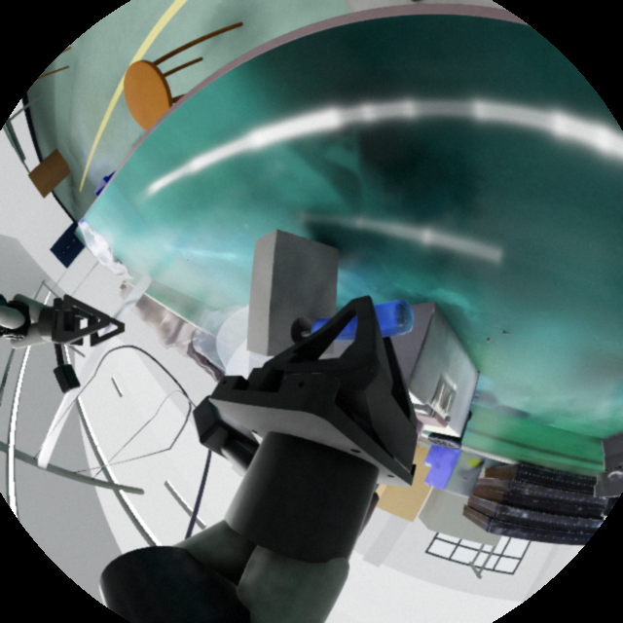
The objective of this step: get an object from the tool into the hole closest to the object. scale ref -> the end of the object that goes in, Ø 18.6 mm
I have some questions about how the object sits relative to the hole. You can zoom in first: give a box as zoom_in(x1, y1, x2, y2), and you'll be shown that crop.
zoom_in(250, 270, 360, 380)
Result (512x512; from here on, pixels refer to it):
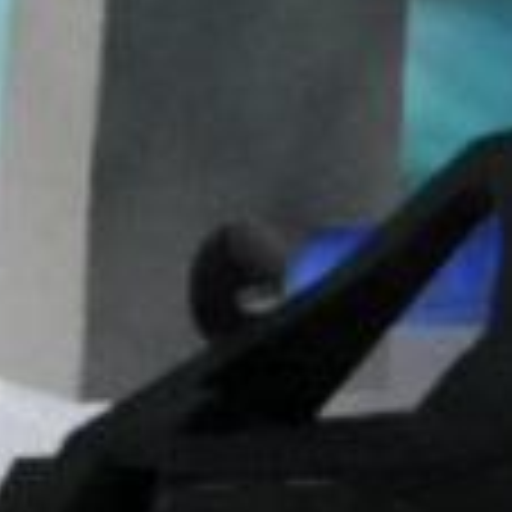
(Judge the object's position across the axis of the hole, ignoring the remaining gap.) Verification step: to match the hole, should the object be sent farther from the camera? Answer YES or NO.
YES
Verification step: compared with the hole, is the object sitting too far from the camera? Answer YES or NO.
NO
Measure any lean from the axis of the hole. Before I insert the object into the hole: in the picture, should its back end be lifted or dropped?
Dropped
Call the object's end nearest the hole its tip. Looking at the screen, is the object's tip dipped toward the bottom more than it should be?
Yes
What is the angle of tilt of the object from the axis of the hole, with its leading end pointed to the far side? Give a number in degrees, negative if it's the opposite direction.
-10
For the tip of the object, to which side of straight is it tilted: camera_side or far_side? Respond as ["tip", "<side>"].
["tip", "camera_side"]
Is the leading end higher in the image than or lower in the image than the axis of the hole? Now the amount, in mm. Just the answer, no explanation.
2.1 mm lower
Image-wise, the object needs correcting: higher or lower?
Higher
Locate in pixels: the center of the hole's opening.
(246, 288)
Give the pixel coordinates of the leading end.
(244, 300)
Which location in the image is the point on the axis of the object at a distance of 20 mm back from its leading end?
(336, 285)
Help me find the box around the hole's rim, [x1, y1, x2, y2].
[188, 219, 299, 357]
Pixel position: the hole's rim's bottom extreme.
(239, 357)
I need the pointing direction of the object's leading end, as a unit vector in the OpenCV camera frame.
[-0.76, 0.18, 0.63]
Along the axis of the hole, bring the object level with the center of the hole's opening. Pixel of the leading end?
(236, 299)
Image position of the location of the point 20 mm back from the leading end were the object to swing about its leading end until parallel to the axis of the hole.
(320, 308)
